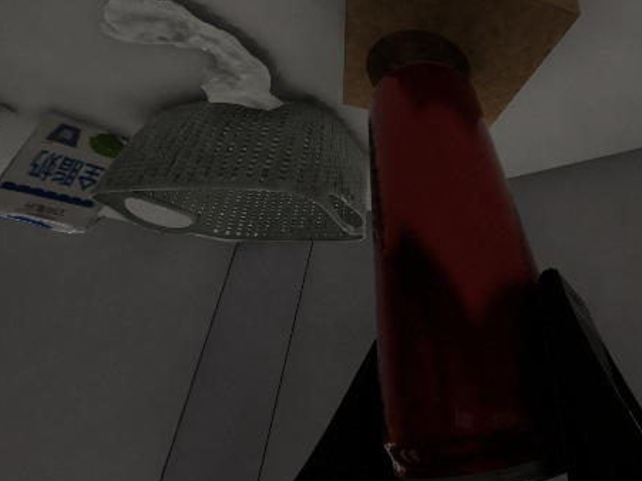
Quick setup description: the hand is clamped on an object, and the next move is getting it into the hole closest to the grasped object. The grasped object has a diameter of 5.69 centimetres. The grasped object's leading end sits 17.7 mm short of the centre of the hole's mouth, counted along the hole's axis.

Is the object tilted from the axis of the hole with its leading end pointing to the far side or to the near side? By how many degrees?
Far side, 12°

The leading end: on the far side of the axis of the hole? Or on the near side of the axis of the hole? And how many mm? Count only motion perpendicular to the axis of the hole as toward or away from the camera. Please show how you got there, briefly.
Leading end at (421, 102), hole at (418, 75)
Gap along the axis ≈ 17.7 mm
Pushed straight in, it lands at (424, 76)
Its miss has a component of 0.2 px to the far side
Scale that way ≈ 1.33 px/mm
Offset = 0.2 / 1.33 = 0.2 mm
Answer: Far side, 0.2 mm
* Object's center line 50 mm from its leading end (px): (436, 175)
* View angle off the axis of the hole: 46°
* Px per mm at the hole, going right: 1.8
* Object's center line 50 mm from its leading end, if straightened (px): (413, 187)
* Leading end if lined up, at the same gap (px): (416, 101)
